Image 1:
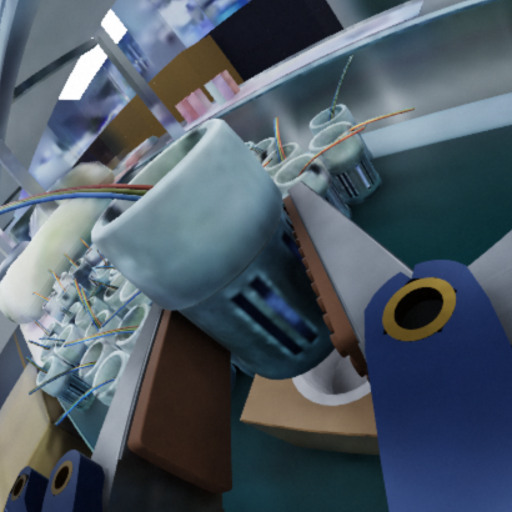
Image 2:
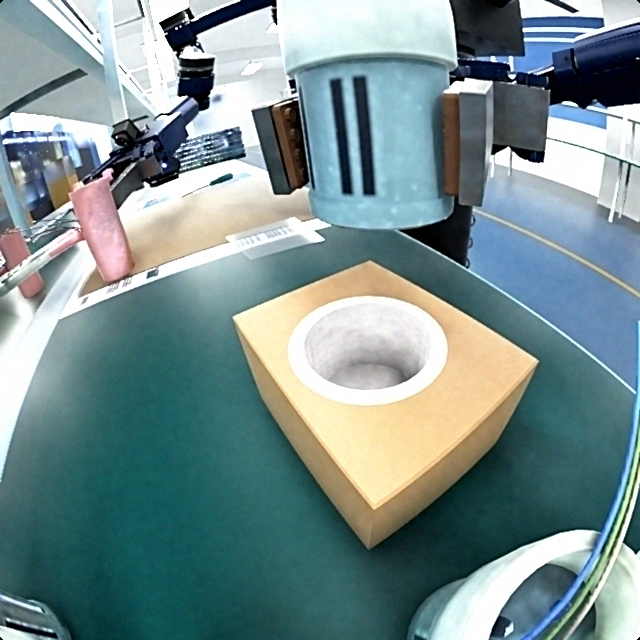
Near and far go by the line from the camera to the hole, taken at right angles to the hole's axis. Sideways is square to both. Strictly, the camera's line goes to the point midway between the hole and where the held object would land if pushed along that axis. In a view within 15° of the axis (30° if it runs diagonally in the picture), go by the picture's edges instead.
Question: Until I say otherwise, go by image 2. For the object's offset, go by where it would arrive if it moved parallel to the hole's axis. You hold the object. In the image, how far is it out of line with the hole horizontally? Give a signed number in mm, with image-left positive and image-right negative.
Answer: -4.3 mm

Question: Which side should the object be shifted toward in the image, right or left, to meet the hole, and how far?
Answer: Left, 4.3 mm

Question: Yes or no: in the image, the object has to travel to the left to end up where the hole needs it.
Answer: Yes

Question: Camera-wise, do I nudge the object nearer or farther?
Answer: nearer

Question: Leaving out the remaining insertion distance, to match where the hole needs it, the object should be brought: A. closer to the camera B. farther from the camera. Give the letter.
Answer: A
